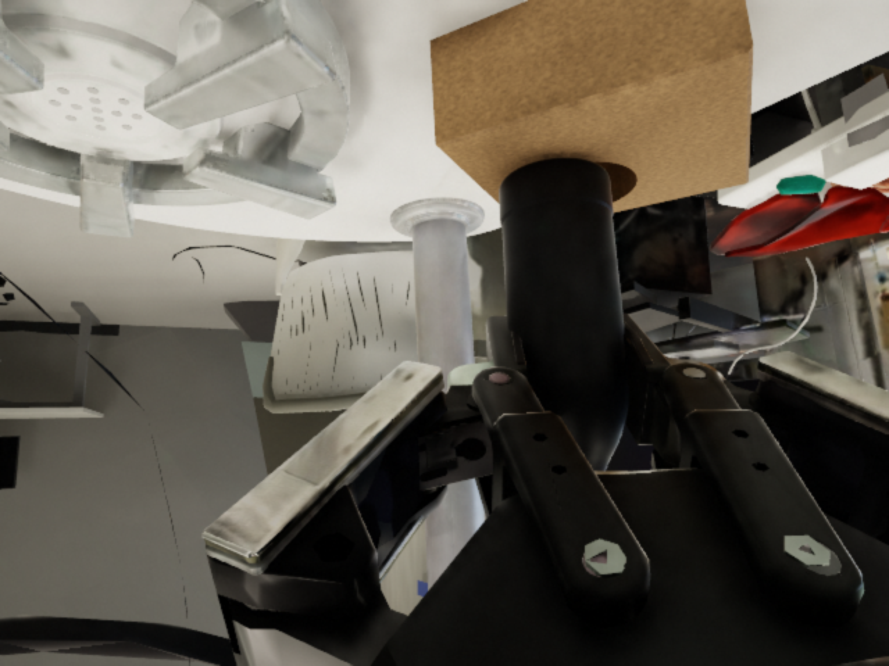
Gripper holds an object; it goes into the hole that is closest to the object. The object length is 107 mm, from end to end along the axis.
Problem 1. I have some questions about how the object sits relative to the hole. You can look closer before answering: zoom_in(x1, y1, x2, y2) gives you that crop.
zoom_in(380, 120, 780, 520)
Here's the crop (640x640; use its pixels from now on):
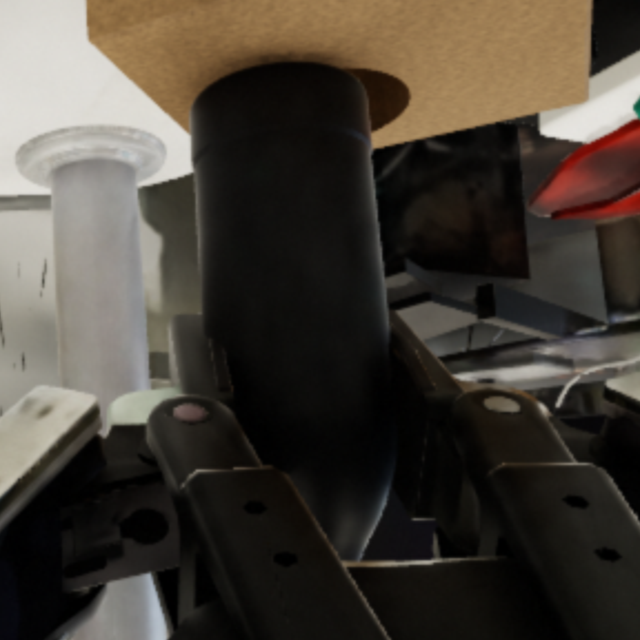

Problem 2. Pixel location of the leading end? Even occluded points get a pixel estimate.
(275, 99)

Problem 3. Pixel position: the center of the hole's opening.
(316, 112)

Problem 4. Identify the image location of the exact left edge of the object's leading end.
(188, 111)

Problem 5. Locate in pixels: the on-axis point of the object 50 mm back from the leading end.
(296, 368)

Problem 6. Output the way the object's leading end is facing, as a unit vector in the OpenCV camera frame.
[-0.03, -0.98, 0.19]

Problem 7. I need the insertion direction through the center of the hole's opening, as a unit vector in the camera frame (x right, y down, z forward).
[-0.05, -0.98, 0.19]

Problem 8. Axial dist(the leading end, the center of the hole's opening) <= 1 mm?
Yes

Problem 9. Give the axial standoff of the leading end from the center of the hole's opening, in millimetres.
1 mm

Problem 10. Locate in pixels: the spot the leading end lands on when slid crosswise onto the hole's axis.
(317, 115)

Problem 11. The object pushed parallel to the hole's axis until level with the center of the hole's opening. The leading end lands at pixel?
(275, 95)

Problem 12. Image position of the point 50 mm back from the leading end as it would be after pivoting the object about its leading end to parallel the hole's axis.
(301, 368)

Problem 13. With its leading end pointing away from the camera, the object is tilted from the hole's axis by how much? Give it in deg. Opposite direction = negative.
0.3

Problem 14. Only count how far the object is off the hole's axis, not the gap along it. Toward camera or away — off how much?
10 mm toward the camera.

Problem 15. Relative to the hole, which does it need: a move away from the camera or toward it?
away

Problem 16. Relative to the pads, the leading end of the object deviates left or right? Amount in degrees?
Left, 0.7 deg

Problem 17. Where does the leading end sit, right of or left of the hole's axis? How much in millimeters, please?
Left, 7 mm

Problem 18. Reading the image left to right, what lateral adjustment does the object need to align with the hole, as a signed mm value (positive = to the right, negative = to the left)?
+7 mm

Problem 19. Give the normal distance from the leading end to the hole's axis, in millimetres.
12 mm
